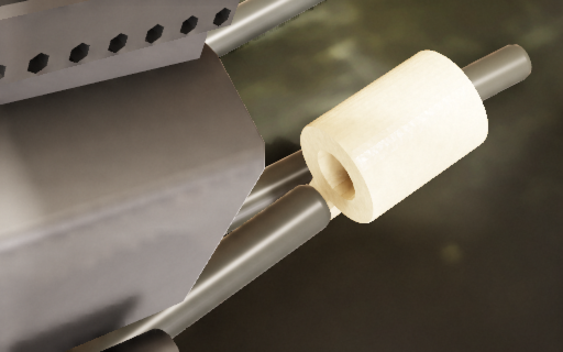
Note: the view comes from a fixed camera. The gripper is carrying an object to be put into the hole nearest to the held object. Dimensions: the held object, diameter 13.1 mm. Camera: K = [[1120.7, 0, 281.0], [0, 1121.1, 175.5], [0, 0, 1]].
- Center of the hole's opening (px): [336, 175]
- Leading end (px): [316, 202]
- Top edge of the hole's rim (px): [319, 150]
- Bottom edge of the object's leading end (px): [330, 222]
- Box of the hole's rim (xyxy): [317, 150, 355, 200]
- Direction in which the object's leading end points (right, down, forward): [0.77, -0.53, 0.36]
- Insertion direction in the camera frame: [0.78, -0.52, 0.33]
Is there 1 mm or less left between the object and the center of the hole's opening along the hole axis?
No
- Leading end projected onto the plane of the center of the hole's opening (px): [340, 186]
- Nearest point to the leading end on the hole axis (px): [311, 191]
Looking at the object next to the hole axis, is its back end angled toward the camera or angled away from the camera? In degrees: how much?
1 deg toward
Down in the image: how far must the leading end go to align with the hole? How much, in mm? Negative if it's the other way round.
-3
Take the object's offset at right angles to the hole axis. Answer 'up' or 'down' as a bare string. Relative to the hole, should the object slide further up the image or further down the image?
up
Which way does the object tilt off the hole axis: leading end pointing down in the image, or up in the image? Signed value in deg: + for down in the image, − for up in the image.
-1
